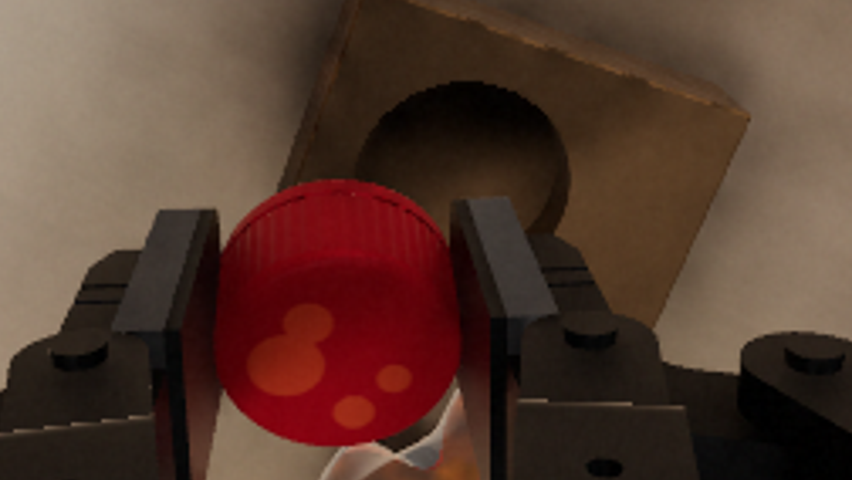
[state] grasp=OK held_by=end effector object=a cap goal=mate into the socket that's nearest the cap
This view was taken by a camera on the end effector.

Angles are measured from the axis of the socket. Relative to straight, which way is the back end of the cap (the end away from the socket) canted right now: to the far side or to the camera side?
Far side
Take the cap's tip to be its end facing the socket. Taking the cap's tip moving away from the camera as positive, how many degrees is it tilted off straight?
-10°
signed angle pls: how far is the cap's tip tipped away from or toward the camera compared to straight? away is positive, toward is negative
-10°
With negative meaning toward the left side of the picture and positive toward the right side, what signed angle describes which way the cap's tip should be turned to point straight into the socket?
-3°
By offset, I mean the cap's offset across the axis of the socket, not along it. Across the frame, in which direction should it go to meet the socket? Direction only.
right
